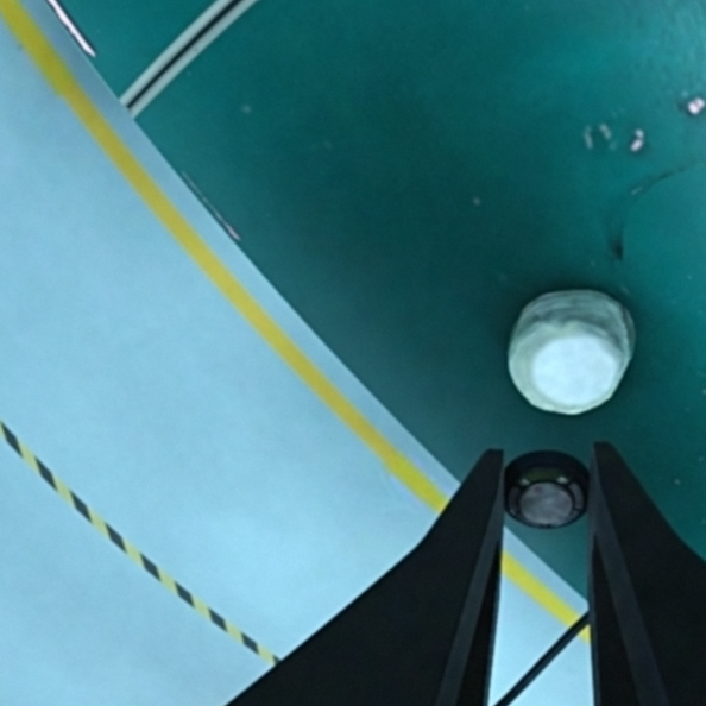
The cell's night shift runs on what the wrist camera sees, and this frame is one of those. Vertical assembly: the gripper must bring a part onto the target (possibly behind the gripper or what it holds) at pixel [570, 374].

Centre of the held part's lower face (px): (546,485)
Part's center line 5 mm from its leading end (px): (545,505)
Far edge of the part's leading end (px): (547,518)
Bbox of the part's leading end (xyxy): [498, 449, 593, 518]
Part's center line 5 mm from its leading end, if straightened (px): (546,506)
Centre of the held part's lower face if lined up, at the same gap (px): (573,479)
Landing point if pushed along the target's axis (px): (547,380)
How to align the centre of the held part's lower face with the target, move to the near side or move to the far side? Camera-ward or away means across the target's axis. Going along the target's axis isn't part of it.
Near side
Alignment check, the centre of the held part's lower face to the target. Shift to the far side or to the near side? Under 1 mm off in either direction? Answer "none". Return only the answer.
Near side
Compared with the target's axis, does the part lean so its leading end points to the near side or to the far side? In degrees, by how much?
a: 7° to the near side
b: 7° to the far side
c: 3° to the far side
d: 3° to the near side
c
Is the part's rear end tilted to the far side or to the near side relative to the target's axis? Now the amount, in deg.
3° to the near side
